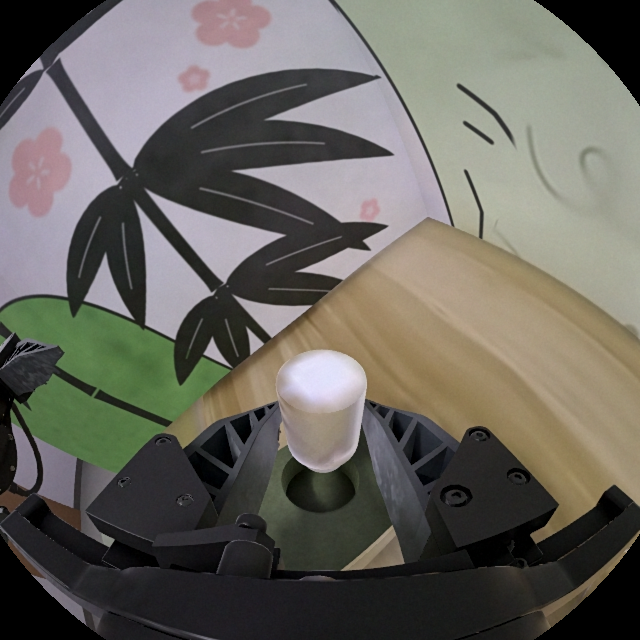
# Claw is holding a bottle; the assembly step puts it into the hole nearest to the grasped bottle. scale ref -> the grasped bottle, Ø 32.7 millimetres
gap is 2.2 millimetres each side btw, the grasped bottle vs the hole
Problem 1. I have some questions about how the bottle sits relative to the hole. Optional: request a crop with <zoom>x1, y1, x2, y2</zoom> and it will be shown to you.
<zoom>180, 360, 420, 600</zoom>
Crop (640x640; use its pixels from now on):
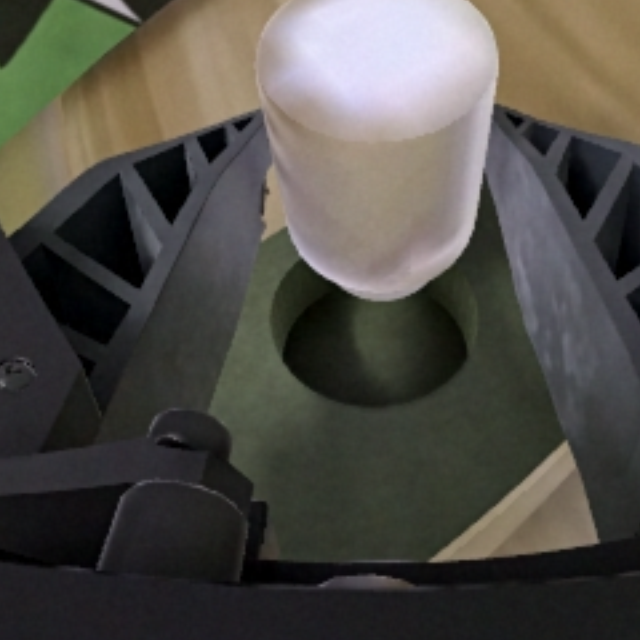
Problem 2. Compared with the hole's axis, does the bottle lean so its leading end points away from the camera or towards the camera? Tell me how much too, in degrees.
3 degrees away
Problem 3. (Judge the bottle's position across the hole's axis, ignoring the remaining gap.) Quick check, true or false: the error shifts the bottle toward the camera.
False
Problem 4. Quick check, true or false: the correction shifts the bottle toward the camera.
True
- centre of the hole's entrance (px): (374, 314)
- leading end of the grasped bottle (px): (382, 250)
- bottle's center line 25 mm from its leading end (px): (380, 177)
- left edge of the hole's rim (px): (270, 313)
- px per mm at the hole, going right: 5.7
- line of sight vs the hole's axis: 27 degrees
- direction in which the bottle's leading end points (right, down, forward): [0.02, 0.85, 0.53]
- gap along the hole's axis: 0.8 mm
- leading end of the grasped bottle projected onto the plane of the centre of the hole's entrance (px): (382, 252)
